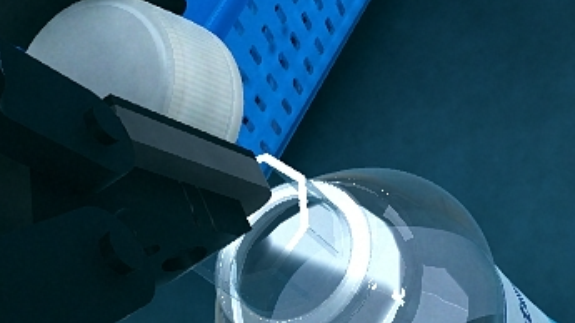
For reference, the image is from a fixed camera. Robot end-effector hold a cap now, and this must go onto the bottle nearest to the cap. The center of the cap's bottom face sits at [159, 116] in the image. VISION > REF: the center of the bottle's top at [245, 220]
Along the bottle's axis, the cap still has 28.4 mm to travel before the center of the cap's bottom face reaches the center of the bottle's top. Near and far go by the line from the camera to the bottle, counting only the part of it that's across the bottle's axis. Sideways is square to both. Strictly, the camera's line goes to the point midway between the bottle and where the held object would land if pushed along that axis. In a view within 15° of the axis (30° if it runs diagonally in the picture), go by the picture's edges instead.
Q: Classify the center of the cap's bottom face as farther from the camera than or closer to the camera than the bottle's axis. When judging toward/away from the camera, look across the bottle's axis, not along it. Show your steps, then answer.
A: Leading end at [159, 116], bottle at [245, 220]
Gap along the axis ≈ 28.4 mm
Pushed straight on, it lands at [248, 192]
Its miss has a component of 15.3 px farther from the camera
Scale that way ≈ 4.51 px/mm
Offset = 15.3 / 4.51 = 3.4 mm
Final answer: farther

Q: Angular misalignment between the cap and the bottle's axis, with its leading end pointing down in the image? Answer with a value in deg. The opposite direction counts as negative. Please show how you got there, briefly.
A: Leading end at [159, 116]
10 mm back along its center line: [118, 100]
If it were straight, that would be at [121, 85]
The difference has a component of 13.8 px down in the image
At about 6.88 px/mm, that's 13.8 / 6.88 = 2.0 mm
Its tail end leans asin(2.0 / 10) = 12° that way, so its leading end points up in the image
Final answer: -12
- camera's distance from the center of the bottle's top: 21.0 cm
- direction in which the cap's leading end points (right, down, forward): [0.36, 0.23, 0.90]
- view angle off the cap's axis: 39 degrees
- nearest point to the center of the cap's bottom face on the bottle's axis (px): [153, 147]
